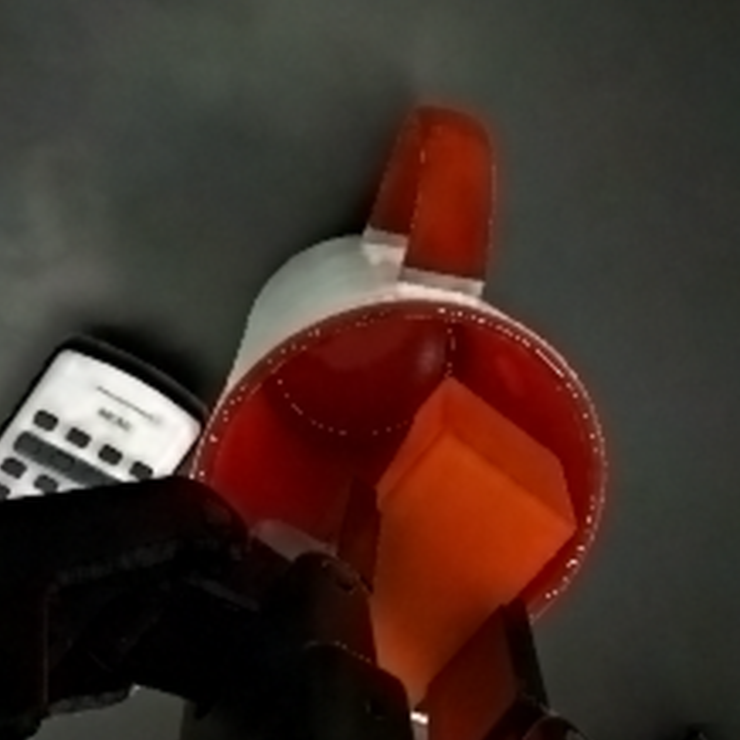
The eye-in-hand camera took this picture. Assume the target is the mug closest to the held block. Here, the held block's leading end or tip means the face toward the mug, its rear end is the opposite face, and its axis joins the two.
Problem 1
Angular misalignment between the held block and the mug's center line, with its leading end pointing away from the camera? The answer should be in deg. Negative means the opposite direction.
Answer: +4.9
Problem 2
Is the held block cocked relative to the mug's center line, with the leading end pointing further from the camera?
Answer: yes
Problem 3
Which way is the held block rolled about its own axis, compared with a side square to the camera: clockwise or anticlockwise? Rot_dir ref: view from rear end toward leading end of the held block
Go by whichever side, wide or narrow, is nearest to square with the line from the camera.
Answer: clockwise
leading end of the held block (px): (412,524)
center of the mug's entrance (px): (407,502)
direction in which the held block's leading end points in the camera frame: [-0.01, -0.24, 0.97]
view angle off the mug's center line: 29.0°
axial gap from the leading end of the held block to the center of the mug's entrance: 9.6 mm
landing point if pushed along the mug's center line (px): (405,502)
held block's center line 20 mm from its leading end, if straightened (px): (427,577)
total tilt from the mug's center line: 11.6°
